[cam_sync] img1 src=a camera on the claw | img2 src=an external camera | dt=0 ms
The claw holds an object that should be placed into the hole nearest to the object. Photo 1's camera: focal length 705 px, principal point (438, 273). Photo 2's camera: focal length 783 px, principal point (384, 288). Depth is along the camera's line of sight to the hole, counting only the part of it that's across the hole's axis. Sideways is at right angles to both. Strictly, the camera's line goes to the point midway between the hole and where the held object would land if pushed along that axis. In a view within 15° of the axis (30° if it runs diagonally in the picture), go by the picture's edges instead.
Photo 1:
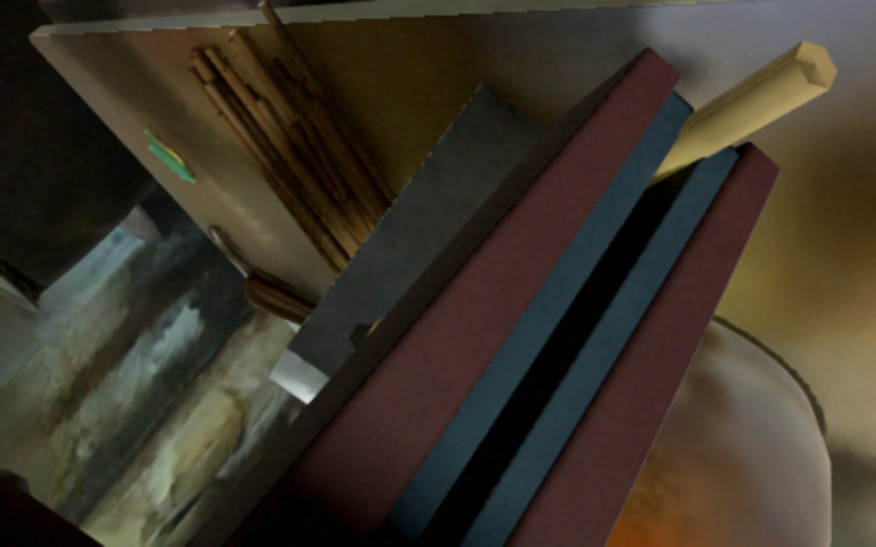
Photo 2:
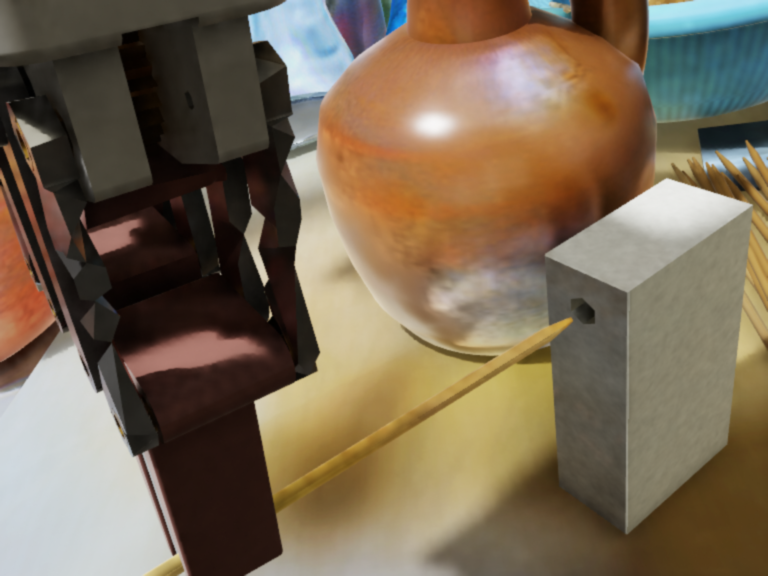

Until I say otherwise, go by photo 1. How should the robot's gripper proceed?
Tilt the object's rear end 3° to the left, pivoting on its leading end. Then slide it straight in.
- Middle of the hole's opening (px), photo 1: (367, 339)
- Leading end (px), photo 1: (369, 336)
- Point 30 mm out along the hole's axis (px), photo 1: (395, 314)
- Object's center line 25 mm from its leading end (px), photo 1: (399, 318)
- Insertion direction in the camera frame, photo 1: [-0.29, 0.27, 0.92]
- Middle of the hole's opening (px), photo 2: (582, 311)
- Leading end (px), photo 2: (571, 319)
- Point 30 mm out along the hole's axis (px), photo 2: (506, 363)
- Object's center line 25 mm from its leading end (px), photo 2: (502, 361)
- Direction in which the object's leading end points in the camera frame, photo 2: [0.82, -0.44, 0.38]
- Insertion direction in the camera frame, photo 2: [0.78, -0.45, 0.43]
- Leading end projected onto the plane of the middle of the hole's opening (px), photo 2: (584, 310)
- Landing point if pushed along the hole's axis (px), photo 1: (364, 340)
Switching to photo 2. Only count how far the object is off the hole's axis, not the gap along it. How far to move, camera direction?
0.8 mm away from the camera.
